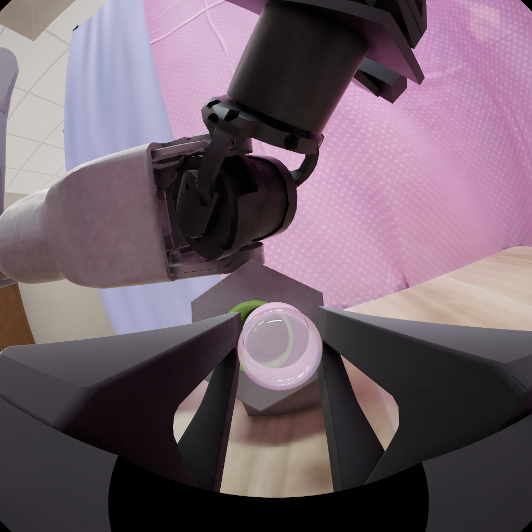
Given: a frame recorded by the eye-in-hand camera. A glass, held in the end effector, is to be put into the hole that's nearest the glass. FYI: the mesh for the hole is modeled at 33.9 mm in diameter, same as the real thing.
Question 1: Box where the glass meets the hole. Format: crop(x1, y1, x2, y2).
crop(180, 260, 360, 440)
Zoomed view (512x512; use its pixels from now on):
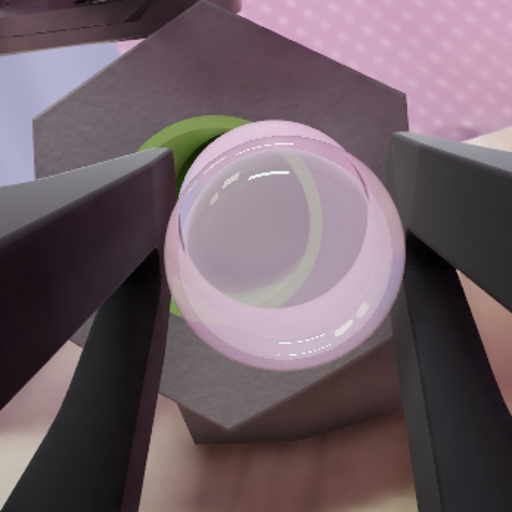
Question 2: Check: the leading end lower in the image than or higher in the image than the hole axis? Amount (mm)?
Higher, 2 mm
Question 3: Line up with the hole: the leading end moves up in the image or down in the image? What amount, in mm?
Down, 2 mm
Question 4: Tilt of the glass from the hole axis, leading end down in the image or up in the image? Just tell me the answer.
Down
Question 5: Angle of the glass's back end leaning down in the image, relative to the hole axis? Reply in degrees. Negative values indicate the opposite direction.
-2
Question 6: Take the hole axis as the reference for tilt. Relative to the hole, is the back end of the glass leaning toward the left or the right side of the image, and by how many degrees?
Toward the right side, 8 degrees
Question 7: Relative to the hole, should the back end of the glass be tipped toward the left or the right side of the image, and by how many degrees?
Toward the left side, 8 degrees
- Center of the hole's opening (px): [214, 221]
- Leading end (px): [274, 216]
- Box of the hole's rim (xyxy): [125, 128, 309, 313]
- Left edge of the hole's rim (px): [124, 218]
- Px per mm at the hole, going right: 5.5
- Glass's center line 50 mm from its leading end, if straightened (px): [210, 268]
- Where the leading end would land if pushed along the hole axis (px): [276, 214]
